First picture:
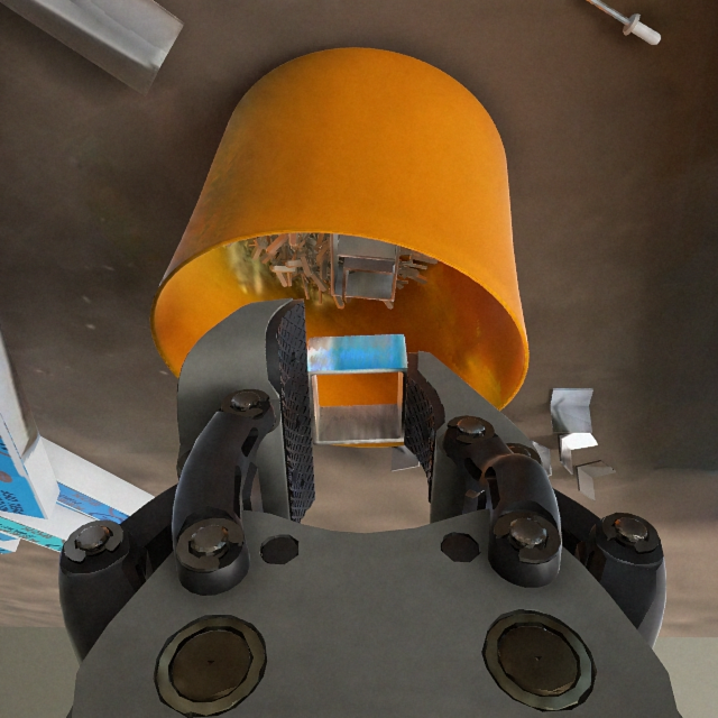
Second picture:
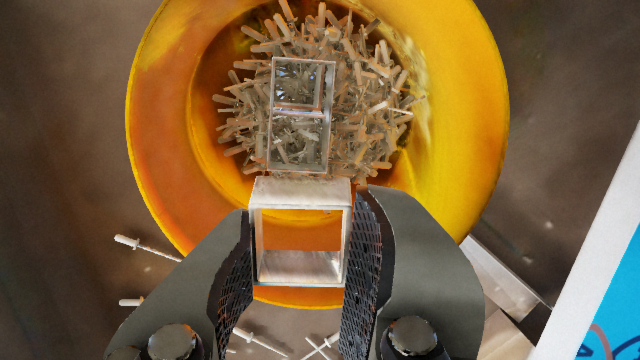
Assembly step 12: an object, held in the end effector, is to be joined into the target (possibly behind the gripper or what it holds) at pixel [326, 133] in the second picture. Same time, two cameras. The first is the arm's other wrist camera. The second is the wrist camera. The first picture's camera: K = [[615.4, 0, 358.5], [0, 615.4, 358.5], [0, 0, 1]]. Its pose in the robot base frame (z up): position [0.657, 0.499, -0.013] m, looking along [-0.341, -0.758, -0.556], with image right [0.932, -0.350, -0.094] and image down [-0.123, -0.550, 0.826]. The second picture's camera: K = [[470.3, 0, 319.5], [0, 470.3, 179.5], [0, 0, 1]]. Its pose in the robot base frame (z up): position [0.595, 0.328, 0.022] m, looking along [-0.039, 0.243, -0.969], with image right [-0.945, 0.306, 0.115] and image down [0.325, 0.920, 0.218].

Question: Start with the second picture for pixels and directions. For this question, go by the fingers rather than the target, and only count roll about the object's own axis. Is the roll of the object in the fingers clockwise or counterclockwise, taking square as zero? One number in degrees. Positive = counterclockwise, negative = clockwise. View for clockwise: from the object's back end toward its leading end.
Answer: 1
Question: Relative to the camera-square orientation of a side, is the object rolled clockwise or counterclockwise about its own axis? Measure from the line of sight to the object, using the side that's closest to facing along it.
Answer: Counterclockwise
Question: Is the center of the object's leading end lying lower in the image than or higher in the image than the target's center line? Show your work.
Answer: Leading end at [302, 217], target at [326, 133]
Gap along the axis ≈ 16.6 mm
Pushed straight in, it lands at [298, 201]
Its miss has a component of 67.5 px down in the image
Scale that way ≈ 3.16 px/mm
Offset = 67.5 / 3.16 = 21.4 mm
Answer: Lower
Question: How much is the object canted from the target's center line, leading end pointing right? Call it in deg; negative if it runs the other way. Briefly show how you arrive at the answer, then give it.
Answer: Leading end at [302, 217]
10 mm back along its center line: [300, 238]
If it were straight, that would be at [305, 228]
The difference has a component of 4.7 px left
At about 3.82 px/mm, that's 4.7 / 3.82 = 1.2 mm
Its back end leans asin(1.2 / 10) = 7° that way, so its leading end points right
Answer: 7
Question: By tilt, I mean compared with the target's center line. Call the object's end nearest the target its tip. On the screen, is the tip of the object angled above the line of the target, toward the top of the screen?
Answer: Yes
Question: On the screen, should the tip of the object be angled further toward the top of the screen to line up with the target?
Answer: No
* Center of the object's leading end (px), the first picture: [357, 374]
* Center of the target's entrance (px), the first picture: [338, 365]
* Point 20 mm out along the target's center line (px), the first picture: [330, 420]
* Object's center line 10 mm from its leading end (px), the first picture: [357, 398]
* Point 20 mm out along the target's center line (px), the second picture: [335, 142]
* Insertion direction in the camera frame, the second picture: [-0.11, -0.22, 0.97]
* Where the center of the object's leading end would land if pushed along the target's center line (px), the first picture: [362, 326]
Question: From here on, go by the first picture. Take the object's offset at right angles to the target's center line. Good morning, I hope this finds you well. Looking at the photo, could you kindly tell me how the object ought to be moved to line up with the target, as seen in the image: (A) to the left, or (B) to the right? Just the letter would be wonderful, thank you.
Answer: A
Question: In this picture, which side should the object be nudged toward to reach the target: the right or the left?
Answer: It should be nudged toward the left.
